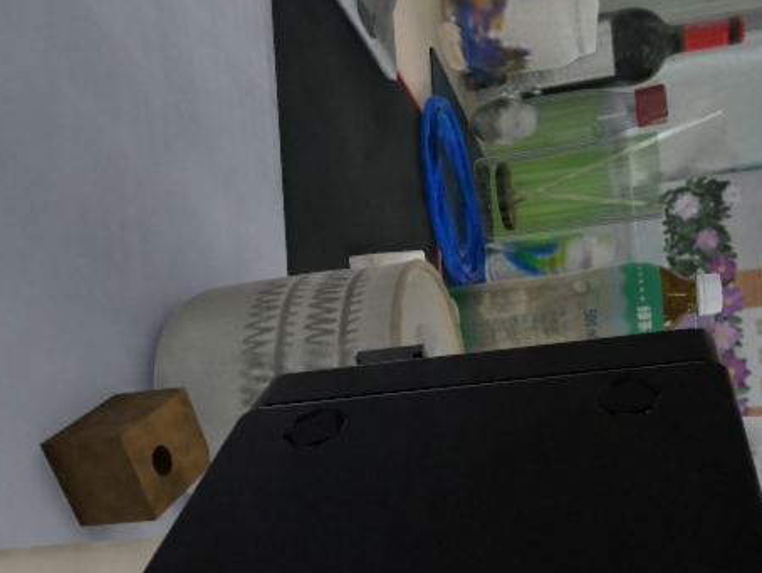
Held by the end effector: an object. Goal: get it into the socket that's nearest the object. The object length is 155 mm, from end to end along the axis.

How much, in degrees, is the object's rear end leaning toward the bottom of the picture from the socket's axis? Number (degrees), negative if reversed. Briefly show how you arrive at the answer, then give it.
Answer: Leading end at (216, 456)
50 mm back along its center line: (387, 448)
If it were straight, that would be at (391, 440)
The difference has a component of 8.4 px toward the bottom of the picture
At about 3.84 px/mm, that's 8.4 / 3.84 = 2.2 mm
Its rear end leans asin(2.2 / 50) = 3° that way, so its leading end points toward the top of the picture
Answer: 3

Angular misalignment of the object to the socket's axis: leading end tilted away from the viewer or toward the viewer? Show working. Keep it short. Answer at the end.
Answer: Leading end at (216, 456)
50 mm back along its center line: (387, 448)
If it were straight, that would be at (391, 440)
The difference has a component of 3.6 px toward the viewer
At about 1.32 px/mm, that's 3.6 / 1.32 = 2.7 mm
Its rear end leans asin(2.7 / 50) = 3° that way, so its leading end points away from the viewer
Answer: away

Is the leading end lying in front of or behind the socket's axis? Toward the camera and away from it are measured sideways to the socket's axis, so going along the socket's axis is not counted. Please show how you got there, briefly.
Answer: Leading end at (216, 456), socket at (162, 460)
Gap along the axis ≈ 14.2 mm
Pushed straight in, it lands at (168, 460)
Its miss has a component of 6.3 px away from the viewer
Scale that way ≈ 2.33 px/mm
Offset = 6.3 / 2.33 = 2.7 mm
Answer: behind
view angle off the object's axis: 55 degrees
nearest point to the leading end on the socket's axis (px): (210, 456)
